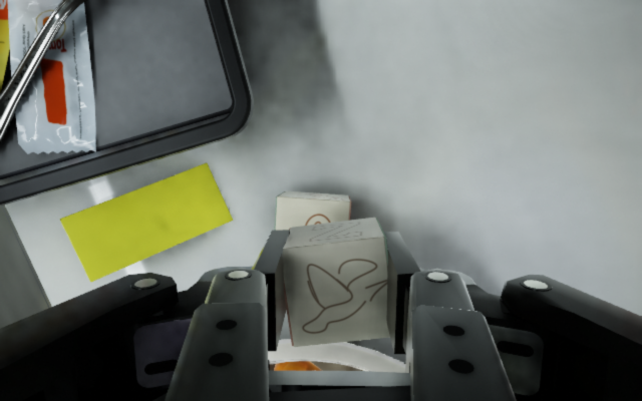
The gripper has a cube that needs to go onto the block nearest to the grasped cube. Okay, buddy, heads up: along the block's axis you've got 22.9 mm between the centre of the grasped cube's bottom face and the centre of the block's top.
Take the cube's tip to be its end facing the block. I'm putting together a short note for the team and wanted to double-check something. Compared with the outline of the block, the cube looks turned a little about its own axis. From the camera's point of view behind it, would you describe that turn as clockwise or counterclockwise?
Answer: Counterclockwise
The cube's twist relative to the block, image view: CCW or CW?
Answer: CCW
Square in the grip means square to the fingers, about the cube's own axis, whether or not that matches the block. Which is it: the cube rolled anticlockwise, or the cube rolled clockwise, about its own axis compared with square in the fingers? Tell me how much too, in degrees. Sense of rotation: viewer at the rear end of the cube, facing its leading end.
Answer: 8 degrees anticlockwise
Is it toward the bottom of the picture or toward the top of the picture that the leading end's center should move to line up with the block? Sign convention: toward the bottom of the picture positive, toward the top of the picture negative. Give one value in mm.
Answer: -5.7
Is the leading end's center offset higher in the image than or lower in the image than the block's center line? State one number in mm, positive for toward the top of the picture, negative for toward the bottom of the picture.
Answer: -5.7
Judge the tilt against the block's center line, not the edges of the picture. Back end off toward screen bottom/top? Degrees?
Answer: Toward screen bottom, 3°
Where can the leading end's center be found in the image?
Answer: (338, 263)
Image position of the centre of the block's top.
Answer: (311, 235)
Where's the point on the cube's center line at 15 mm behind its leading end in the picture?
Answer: (338, 276)
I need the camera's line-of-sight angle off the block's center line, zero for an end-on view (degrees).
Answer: 11
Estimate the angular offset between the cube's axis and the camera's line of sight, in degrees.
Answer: 17
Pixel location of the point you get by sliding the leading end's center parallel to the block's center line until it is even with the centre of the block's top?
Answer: (338, 249)
